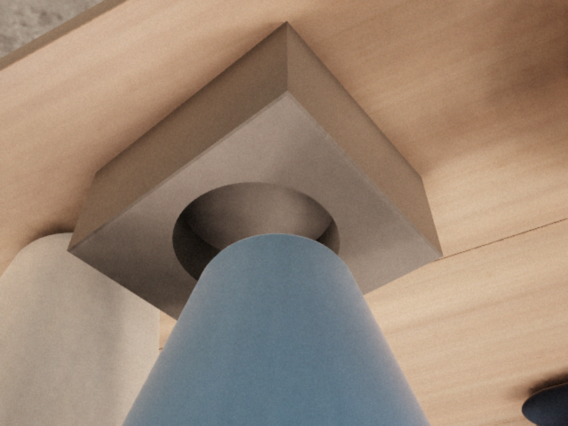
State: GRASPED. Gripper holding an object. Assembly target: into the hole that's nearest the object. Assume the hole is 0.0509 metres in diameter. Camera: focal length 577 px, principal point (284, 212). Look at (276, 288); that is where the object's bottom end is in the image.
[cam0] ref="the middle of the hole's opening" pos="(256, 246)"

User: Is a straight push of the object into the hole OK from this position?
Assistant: No. Swing the object's tail end 5.5° to the far side, pivoting on its leading end. Move the object 6.3 mm left and 3.5 mm to the far side. Then guide it straight in.
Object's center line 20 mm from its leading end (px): (276, 345)
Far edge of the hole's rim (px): (255, 298)
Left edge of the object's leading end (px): (201, 286)
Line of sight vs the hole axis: 46.2°
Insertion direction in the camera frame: [0.00, -0.68, 0.73]
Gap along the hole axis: 19.3 mm
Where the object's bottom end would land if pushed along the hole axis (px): (277, 238)
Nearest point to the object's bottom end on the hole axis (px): (254, 295)
